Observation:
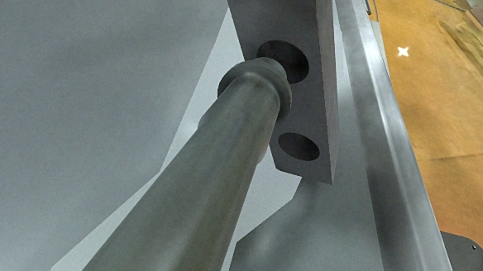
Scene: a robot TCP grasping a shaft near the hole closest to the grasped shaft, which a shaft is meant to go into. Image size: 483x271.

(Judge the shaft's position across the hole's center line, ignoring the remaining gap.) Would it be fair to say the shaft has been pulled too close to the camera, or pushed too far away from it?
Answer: pulled

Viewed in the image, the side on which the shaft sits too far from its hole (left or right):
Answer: Left

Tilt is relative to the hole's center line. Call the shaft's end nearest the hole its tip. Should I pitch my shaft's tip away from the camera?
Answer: No.
